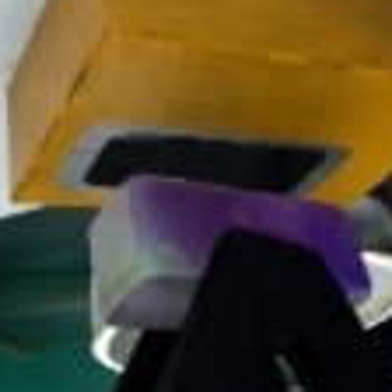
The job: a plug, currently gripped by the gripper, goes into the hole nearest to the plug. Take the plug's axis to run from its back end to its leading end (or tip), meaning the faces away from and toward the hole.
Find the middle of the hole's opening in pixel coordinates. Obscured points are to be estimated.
(210, 168)
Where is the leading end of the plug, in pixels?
(221, 209)
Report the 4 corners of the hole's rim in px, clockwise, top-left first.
(114, 130), (334, 151), (285, 197), (77, 185)
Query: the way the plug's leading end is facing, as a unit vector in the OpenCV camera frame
[-0.20, -0.73, 0.66]
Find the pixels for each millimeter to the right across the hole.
6.2
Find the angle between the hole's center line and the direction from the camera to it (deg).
62°
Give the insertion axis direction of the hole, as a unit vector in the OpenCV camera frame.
[-0.19, -0.79, 0.58]
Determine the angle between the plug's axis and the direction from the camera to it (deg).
60°
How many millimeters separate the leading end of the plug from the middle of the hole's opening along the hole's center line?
9.5 mm
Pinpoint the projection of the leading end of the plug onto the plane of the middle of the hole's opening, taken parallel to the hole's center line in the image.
(209, 154)
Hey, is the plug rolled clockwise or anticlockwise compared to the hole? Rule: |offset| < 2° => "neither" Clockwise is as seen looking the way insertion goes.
Clockwise
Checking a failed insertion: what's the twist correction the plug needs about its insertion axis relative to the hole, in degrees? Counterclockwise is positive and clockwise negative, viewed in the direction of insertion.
4°
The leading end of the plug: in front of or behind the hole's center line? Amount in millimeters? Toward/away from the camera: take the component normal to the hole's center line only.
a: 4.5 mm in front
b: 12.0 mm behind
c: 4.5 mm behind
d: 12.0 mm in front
a
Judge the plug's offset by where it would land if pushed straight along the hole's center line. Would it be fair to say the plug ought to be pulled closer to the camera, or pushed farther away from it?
pushed
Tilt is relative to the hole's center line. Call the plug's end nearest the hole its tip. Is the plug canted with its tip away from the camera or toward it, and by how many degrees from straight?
Tip away from the camera, 6°
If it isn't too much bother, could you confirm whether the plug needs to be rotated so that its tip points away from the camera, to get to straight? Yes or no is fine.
No
